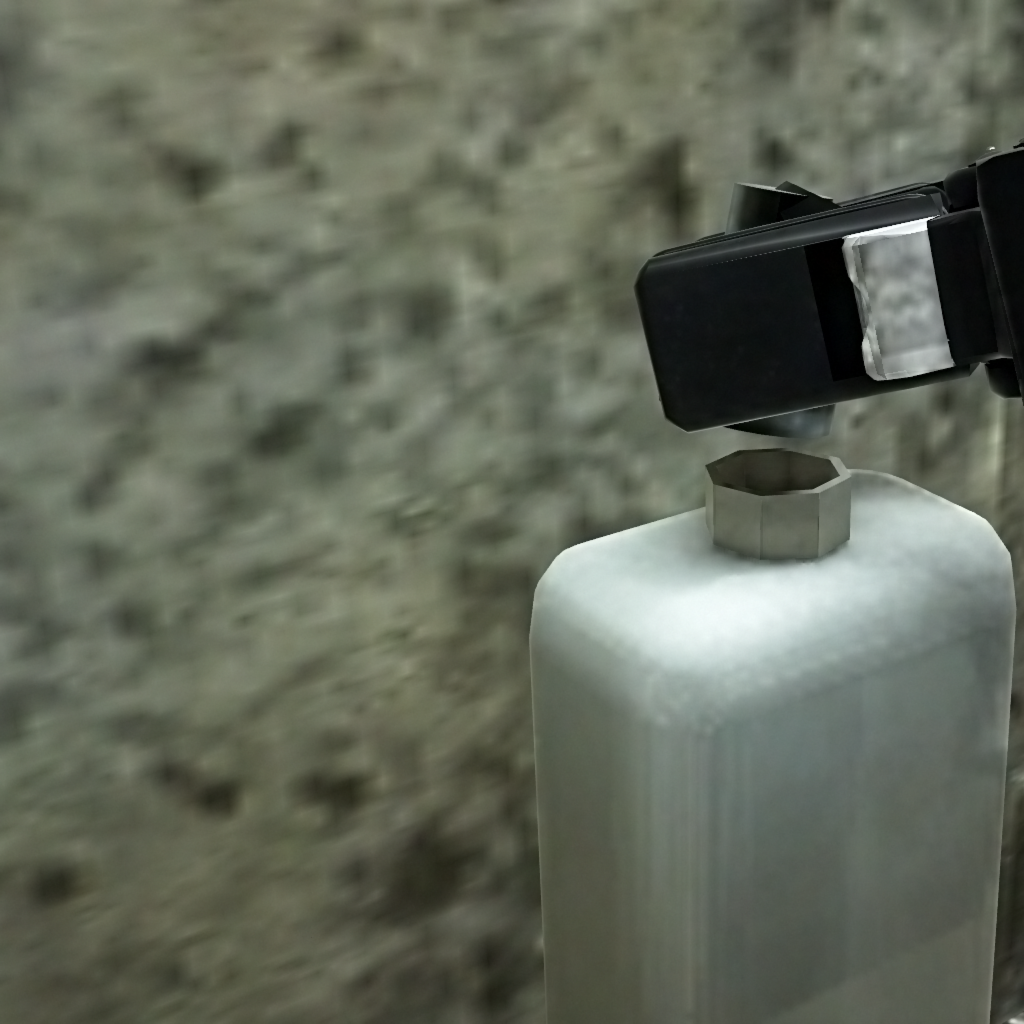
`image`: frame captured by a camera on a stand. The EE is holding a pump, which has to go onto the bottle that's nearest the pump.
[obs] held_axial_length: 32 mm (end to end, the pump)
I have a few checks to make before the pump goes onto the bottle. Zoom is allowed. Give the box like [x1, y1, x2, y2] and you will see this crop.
[470, 0, 990, 520]
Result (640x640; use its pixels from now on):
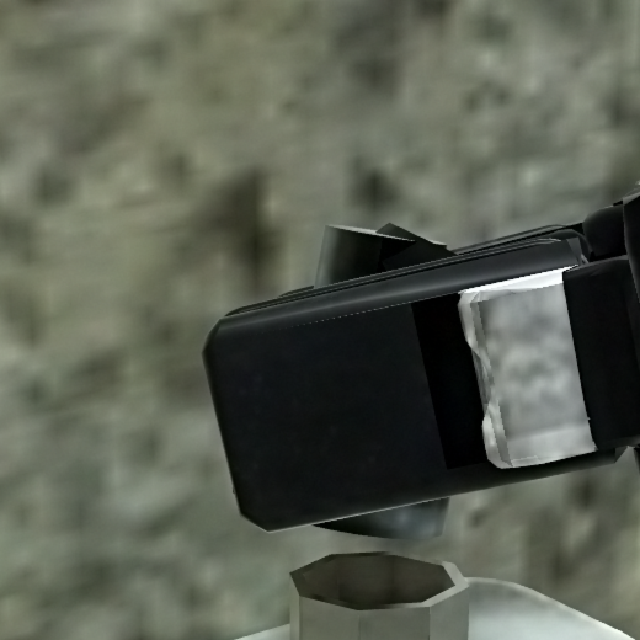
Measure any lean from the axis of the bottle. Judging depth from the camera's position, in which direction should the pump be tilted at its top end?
Toward the camera's position
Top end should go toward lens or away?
toward
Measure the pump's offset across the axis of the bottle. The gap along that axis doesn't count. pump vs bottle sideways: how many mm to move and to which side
4.6 mm, right
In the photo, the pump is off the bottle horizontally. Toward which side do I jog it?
The right side
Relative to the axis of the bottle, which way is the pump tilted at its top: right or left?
right
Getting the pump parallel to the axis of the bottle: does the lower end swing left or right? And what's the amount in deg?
9 degrees right
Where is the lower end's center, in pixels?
(335, 514)
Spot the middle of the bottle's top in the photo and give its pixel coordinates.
(377, 579)
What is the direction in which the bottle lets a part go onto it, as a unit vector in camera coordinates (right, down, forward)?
[0.05, 0.93, 0.36]
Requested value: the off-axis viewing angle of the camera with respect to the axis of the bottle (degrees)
70
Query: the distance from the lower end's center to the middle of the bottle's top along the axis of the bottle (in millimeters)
7.6
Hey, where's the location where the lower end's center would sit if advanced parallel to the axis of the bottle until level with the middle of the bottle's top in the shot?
(335, 579)
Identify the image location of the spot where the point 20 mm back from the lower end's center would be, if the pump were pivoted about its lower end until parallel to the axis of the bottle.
(336, 333)
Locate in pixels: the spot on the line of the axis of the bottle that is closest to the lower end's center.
(378, 513)
